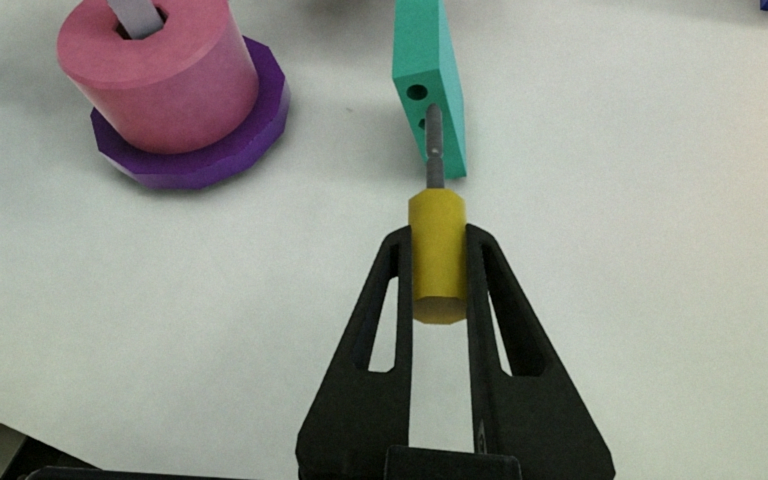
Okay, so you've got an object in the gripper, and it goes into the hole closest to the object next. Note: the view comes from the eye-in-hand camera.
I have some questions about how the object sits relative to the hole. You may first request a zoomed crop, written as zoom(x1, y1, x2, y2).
zoom(370, 60, 520, 210)
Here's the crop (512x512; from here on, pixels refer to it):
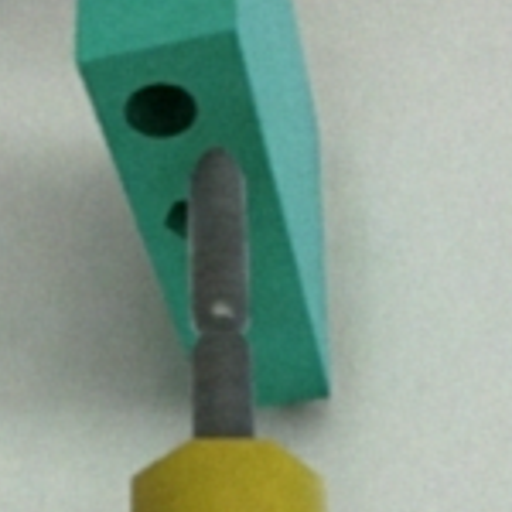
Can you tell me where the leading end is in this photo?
(215, 157)
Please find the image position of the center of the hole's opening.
(160, 111)
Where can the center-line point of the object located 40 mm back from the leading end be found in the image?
(223, 436)
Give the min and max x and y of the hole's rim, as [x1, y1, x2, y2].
[124, 83, 197, 138]
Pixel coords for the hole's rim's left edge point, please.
(123, 112)
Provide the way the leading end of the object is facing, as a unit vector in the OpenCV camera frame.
[0.05, -0.82, 0.57]
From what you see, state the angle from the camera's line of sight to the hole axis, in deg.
45°
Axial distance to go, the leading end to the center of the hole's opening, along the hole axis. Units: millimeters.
7.2 mm
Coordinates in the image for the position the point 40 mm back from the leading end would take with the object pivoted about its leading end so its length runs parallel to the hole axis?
(217, 471)
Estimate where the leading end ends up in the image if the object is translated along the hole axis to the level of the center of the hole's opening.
(215, 108)
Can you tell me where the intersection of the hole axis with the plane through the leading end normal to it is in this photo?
(159, 160)
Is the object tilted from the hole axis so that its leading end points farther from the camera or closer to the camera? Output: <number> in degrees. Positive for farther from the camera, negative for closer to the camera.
8
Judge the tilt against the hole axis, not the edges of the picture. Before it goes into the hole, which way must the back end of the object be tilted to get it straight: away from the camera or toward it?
The back end must be tilted 8° away from the camera.
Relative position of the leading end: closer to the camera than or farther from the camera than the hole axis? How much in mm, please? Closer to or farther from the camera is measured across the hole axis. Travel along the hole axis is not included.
Closer, 0.2 mm
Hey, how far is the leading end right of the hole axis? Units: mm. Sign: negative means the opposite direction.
6.0
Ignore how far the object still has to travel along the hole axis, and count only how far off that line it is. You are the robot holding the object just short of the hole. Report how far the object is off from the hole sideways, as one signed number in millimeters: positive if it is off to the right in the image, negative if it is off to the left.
+6.0 mm
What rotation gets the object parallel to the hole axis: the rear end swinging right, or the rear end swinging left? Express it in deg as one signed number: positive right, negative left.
-1
